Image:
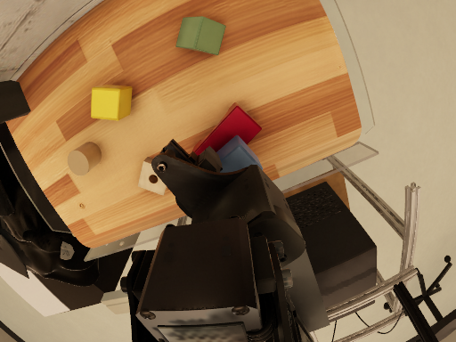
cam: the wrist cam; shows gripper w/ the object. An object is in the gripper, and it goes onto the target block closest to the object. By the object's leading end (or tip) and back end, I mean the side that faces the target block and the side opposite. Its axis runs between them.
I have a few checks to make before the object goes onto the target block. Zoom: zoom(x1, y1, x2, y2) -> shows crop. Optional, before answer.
zoom(140, 100, 300, 260)
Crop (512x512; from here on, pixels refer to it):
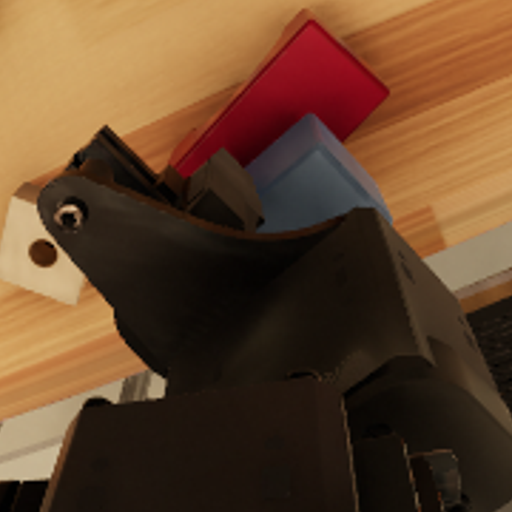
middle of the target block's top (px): (273, 139)
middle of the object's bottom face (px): (260, 217)
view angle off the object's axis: 23 degrees
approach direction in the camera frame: [-0.01, -0.40, 0.92]
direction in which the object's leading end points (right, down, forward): [-0.04, -0.40, 0.92]
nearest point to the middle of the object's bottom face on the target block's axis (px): (273, 141)
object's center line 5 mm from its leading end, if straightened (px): (260, 225)
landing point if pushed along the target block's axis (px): (261, 214)
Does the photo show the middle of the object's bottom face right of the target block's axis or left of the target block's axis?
left
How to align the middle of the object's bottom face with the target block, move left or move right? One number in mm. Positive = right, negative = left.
+2.8
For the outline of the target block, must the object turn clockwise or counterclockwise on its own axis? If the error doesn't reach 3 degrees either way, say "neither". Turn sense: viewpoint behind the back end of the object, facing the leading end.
counterclockwise
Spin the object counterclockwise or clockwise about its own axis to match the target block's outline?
counterclockwise
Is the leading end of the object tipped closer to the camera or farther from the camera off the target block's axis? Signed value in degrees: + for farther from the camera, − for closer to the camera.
0
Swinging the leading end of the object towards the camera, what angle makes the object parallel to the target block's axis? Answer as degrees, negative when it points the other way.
0
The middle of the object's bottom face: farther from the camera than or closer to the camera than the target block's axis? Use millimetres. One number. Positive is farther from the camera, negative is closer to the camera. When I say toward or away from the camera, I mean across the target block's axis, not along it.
+21.5
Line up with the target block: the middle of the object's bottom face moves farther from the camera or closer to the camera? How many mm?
closer, 21.5 mm
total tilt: 2 degrees
